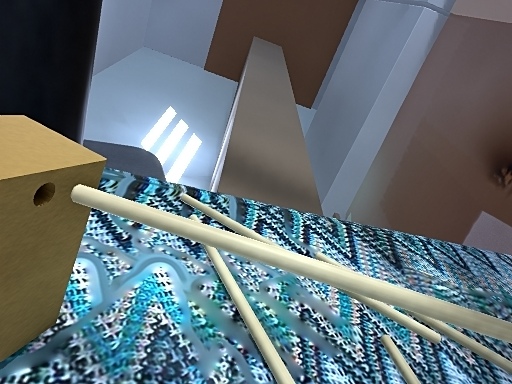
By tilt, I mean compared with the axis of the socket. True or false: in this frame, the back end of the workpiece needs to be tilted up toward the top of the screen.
False
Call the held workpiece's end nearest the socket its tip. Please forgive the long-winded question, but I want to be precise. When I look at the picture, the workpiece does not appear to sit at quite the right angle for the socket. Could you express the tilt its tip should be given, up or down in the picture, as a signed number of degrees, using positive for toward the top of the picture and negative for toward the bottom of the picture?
+11°
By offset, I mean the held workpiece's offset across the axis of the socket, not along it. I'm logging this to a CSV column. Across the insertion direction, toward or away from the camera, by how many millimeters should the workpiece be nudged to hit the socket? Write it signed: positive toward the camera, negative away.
2.0
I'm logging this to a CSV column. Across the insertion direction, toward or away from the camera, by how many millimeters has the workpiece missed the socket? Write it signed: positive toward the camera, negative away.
-2.0
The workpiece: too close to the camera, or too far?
Too far
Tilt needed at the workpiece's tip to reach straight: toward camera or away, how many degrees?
Away, 11°
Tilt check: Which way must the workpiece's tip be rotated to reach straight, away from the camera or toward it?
The tip must be rotated 11° away from the camera.
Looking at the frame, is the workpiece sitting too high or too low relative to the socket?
Too high
